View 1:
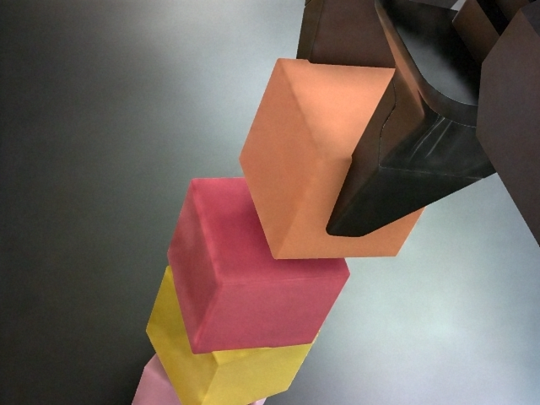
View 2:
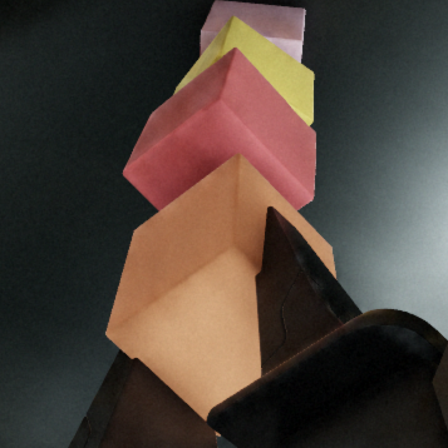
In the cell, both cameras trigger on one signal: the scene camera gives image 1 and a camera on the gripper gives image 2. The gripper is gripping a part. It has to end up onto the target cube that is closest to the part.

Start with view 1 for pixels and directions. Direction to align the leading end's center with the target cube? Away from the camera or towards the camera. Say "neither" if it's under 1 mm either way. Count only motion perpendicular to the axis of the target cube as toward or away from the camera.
Towards

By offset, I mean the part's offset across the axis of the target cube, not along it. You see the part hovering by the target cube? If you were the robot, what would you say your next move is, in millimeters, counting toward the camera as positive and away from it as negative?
+4 mm

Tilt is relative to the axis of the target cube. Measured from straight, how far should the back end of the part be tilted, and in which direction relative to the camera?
4°, toward the camera

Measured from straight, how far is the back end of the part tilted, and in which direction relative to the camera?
4°, away from the camera

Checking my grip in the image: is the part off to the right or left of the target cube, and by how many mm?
Right, 9 mm

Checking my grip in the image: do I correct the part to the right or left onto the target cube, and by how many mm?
Left, 9 mm
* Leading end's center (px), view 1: [315, 207]
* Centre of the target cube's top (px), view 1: [270, 225]
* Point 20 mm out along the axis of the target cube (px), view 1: [291, 176]
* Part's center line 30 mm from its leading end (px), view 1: [356, 123]
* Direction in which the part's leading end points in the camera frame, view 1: [-0.30, 0.68, 0.67]
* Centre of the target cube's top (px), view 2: [216, 187]
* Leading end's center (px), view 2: [232, 238]
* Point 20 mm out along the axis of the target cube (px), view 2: [203, 235]
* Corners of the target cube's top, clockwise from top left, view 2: [118, 174], [218, 96], [316, 200], [214, 269]
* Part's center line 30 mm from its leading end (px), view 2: [226, 328]
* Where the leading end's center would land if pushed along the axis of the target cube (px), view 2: [236, 216]
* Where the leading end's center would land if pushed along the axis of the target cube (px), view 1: [305, 228]

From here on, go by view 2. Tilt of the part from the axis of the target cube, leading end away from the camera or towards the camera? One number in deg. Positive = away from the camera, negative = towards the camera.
+1
